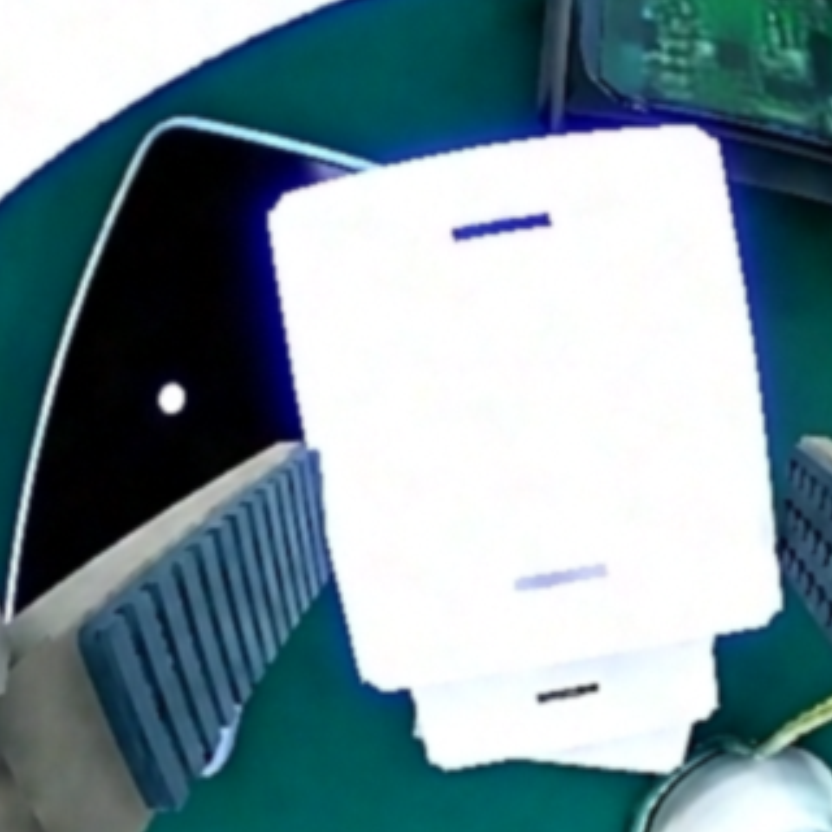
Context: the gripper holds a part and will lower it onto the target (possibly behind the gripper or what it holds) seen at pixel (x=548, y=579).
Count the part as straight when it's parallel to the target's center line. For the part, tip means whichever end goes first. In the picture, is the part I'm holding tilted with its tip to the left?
No
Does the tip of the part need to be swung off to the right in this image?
No.
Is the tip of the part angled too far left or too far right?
Too far right
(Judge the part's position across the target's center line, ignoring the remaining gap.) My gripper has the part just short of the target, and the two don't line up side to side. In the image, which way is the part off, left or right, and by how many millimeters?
Left, 5.6 mm
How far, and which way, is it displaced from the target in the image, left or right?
5.6 mm left
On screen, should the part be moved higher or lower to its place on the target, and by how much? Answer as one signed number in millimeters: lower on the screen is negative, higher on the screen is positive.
-34.7 mm
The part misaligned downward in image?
No
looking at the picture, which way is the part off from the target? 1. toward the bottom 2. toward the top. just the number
2
